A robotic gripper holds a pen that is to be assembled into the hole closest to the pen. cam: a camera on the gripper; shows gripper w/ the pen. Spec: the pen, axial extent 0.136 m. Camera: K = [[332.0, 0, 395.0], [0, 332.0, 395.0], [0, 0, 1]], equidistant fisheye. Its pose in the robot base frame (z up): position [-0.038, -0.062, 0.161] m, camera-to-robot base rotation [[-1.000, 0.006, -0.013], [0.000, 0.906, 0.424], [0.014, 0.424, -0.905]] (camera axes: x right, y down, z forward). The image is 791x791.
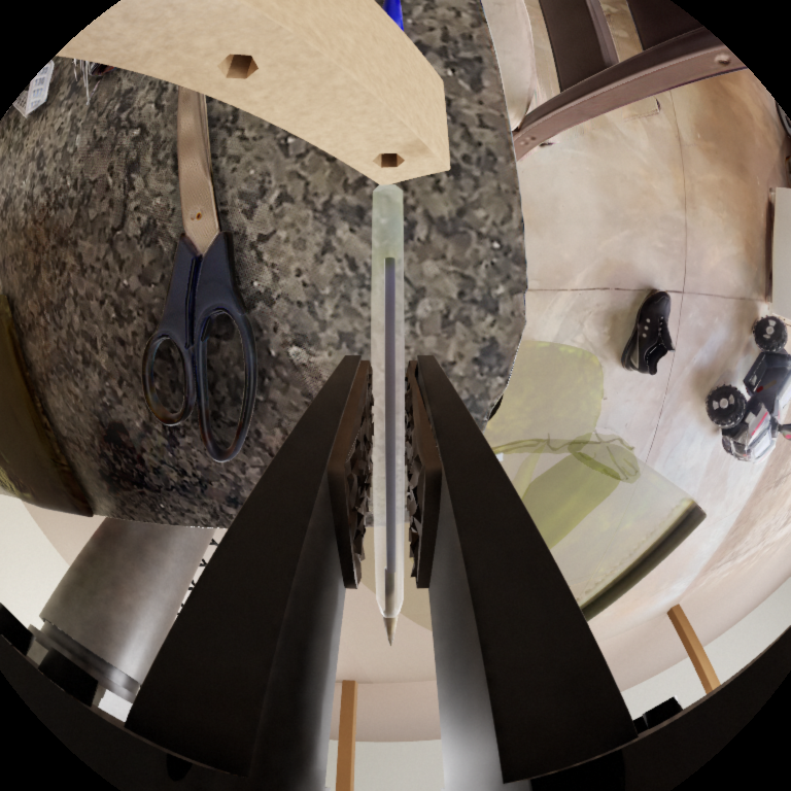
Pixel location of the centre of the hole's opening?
[388, 160]
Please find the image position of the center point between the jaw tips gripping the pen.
[389, 406]
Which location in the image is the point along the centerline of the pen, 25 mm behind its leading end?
[387, 275]
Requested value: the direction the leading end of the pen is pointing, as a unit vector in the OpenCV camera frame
[0.00, -1.00, -0.07]
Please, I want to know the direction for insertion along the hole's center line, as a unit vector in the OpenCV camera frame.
[0.00, -0.99, -0.15]
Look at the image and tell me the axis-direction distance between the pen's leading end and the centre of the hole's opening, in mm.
12
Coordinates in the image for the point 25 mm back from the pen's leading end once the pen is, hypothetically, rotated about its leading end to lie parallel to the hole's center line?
[387, 277]
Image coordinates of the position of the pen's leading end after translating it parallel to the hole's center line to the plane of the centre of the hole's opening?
[387, 153]
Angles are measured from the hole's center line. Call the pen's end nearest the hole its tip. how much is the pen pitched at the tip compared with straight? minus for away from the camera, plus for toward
-4.5°
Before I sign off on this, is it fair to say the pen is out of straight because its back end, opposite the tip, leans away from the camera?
No
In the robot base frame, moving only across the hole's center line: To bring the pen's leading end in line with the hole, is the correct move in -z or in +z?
-z
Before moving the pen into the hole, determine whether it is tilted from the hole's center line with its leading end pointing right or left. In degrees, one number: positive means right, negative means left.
0.1
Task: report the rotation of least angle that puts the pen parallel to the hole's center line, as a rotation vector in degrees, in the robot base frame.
[-5, 0, 0]
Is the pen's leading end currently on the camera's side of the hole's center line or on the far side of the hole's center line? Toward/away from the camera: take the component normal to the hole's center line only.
Camera's side
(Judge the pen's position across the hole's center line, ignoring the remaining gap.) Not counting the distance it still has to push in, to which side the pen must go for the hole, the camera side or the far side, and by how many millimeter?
To the far side, 4 mm.
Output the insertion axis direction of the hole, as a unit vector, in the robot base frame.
[0.00, -0.96, -0.29]
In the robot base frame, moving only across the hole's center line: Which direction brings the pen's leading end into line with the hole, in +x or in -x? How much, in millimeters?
0 mm
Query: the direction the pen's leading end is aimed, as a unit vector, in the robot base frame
[0.00, -0.93, -0.36]
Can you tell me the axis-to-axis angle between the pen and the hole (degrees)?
4.5
